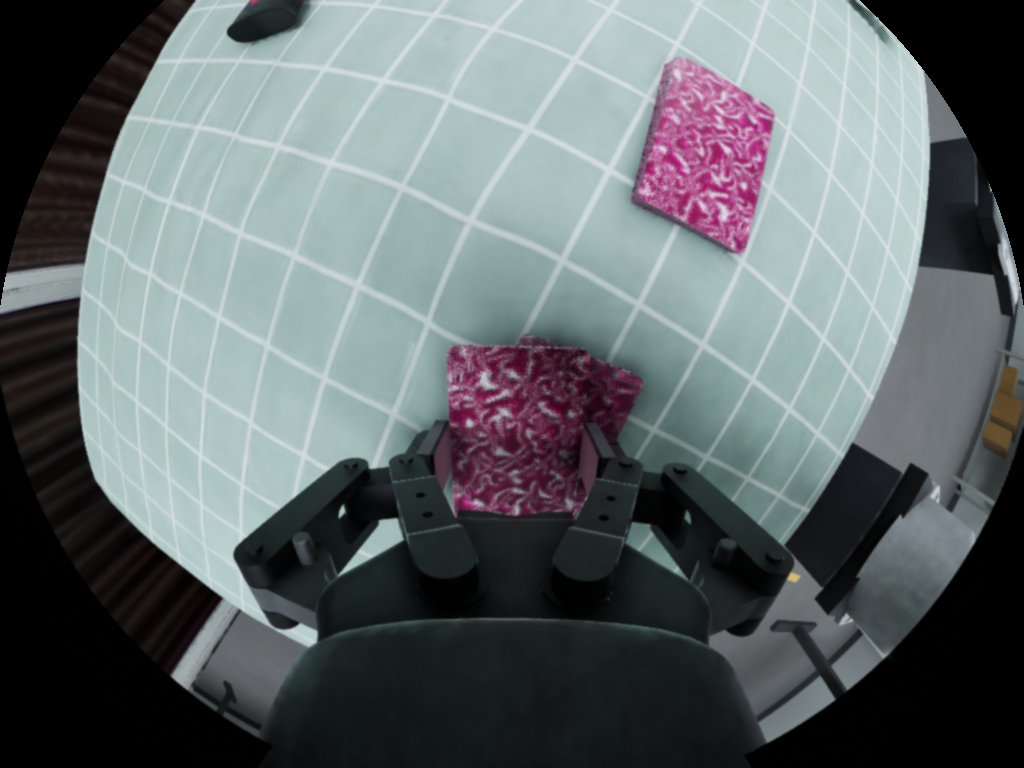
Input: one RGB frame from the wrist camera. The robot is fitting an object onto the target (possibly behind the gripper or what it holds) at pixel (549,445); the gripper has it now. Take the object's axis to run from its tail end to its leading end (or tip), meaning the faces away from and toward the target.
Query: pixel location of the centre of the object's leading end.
x=515, y=444
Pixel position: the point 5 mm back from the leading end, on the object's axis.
x=515, y=449
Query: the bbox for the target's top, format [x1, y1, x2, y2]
[466, 336, 631, 529]
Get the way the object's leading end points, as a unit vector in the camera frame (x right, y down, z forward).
[0.01, -0.27, 0.96]
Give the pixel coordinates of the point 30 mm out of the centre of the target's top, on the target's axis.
x=557, y=479
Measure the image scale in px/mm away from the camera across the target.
2.0
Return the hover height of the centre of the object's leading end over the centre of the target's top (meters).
0.0032
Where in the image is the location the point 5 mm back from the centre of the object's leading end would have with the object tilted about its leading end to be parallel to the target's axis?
x=515, y=449
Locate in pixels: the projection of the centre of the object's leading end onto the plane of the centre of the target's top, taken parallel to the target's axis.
x=515, y=441
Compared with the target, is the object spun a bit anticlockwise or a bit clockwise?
anticlockwise
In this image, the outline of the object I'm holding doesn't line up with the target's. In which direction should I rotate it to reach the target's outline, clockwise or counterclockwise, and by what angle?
Clockwise, 19°.
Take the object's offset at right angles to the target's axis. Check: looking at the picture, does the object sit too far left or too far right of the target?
Too far left
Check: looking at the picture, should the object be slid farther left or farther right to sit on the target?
Farther right
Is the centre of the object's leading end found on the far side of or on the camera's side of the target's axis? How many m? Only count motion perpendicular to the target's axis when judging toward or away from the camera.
0.0050 m to the camera's side
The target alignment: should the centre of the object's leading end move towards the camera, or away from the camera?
away
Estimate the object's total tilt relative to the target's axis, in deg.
1
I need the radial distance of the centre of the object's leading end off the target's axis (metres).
0.0158
